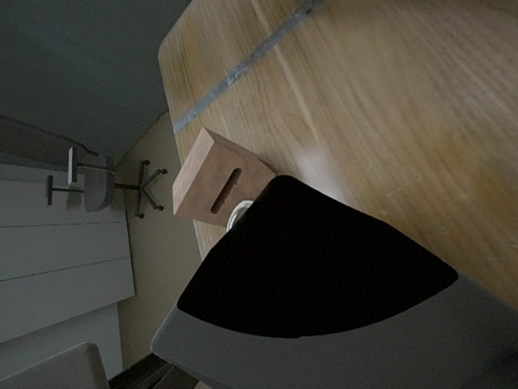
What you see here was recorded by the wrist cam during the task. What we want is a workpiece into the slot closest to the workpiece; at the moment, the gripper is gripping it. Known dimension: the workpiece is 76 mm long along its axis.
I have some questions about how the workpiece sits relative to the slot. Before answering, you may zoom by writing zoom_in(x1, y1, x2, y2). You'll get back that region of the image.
zoom_in(160, 130, 270, 240)
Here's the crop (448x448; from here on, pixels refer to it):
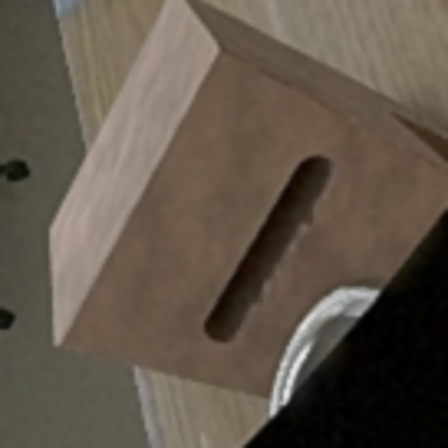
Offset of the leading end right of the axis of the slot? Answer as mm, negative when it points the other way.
0.4
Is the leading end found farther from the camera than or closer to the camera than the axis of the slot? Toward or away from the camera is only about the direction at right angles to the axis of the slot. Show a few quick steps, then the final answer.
Leading end at (309, 324), slot at (269, 253)
Gap along the axis ≈ 19.3 mm
Pushed straight in, it lands at (280, 269)
Its miss has a component of 19.2 px farther from the camera
Scale that way ≈ 4.34 px/mm
Offset = 19.2 / 4.34 = 4.4 mm
=> Farther
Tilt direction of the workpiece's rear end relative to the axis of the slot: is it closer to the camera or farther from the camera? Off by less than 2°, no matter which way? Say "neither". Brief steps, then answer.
If it were straight, the workpiece would be seen about 39° from end-on
It's seen about 47° from end-on
Its rear end leans 47 - 39 = 8° farther from the camera, so its leading end points closer to the camera
=> Farther
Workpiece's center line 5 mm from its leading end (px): (321, 342)
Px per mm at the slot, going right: 5.3
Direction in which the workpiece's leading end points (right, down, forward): [-0.47, -0.56, 0.68]
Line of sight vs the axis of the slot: 33°
